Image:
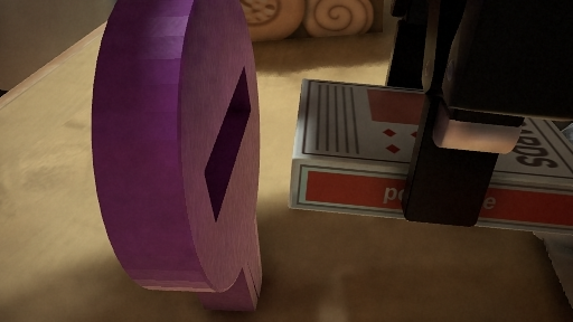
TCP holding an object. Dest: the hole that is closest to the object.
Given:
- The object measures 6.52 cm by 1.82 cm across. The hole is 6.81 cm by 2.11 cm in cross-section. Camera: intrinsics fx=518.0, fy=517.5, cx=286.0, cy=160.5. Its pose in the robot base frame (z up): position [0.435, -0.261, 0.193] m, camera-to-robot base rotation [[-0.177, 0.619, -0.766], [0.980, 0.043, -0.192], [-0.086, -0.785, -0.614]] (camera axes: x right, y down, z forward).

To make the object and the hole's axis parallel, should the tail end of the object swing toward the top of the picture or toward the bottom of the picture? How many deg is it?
6 degrees up
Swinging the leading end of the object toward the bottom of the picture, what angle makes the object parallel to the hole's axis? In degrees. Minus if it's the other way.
6
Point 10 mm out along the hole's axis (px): [259, 135]
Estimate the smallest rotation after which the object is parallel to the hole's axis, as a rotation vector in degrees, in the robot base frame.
[8, 1, -2]
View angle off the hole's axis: 76 degrees
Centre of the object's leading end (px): [296, 134]
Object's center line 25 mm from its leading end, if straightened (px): [368, 134]
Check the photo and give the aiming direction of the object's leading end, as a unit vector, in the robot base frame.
[0.10, -0.99, 0.14]
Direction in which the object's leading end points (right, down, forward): [-1.00, -0.09, 0.03]
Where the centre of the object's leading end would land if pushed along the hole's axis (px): [231, 135]
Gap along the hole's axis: 23 mm
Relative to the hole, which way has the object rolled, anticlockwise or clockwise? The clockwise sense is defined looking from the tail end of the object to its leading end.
Clockwise
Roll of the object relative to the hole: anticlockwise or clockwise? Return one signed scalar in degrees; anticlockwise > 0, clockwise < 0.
-8
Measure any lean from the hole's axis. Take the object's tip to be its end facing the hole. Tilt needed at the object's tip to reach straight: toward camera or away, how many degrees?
Away, 6°
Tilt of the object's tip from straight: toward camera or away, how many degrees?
Toward, 6°
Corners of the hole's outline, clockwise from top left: [244, 64], [251, 109], [215, 224], [203, 172]
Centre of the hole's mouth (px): [231, 135]
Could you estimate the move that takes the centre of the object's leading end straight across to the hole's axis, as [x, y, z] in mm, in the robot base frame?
[-0.1, 0.0, -0.2]
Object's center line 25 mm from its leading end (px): [367, 141]
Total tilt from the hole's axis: 8 degrees
